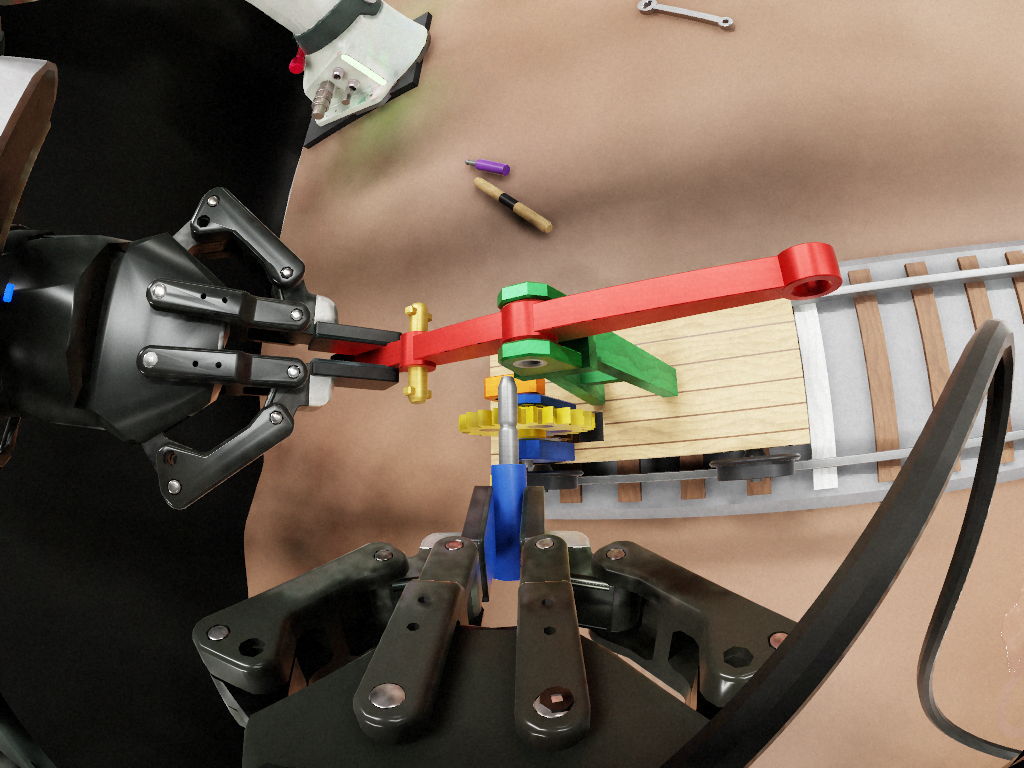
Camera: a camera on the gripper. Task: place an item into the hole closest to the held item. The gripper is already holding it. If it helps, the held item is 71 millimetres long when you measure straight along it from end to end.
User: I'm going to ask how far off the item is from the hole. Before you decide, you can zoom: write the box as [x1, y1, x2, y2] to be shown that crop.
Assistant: [440, 330, 580, 470]
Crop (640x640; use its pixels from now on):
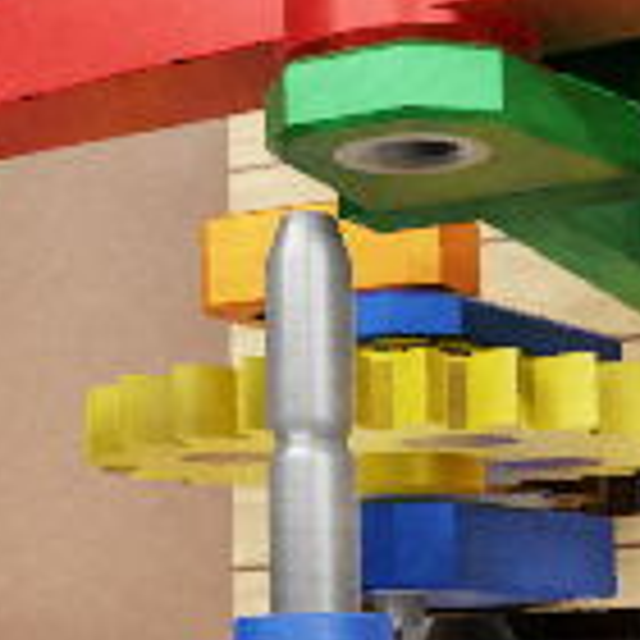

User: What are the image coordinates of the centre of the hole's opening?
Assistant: (412, 152)

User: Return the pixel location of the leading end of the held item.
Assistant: (307, 216)

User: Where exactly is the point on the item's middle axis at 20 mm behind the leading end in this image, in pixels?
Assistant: (312, 469)

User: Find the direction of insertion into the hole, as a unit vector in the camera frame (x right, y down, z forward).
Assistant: [-0.02, -0.98, 0.20]

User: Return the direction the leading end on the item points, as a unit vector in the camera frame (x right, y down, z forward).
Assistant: [-0.02, -0.98, 0.21]

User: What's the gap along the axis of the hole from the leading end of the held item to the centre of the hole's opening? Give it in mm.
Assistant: 3.0 mm

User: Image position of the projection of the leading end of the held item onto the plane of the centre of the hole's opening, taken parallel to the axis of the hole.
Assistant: (307, 180)

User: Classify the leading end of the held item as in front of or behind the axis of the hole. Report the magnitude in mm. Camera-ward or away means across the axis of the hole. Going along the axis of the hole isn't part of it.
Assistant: behind, 8.1 mm

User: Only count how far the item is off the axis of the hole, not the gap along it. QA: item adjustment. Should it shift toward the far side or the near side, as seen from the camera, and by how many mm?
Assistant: Near side, 8.1 mm

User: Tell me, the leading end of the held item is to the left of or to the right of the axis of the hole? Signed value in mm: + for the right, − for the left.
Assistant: -8.2

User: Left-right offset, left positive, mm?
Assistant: 8.2 mm
